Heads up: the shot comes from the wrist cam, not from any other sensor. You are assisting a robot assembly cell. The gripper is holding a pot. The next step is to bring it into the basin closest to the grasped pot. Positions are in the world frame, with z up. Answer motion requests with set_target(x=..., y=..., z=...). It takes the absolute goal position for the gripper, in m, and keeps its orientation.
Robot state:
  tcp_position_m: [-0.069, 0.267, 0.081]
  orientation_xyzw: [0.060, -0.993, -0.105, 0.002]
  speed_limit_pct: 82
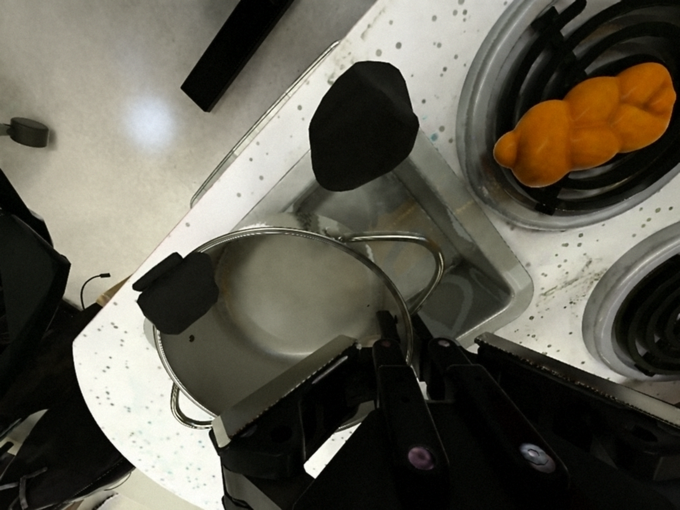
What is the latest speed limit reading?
82%
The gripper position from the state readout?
[-0.069, 0.267, 0.081]
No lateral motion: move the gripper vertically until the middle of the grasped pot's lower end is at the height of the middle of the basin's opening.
set_target(x=-0.069, y=0.267, z=0.078)
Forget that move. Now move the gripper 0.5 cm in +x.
set_target(x=-0.064, y=0.267, z=0.081)
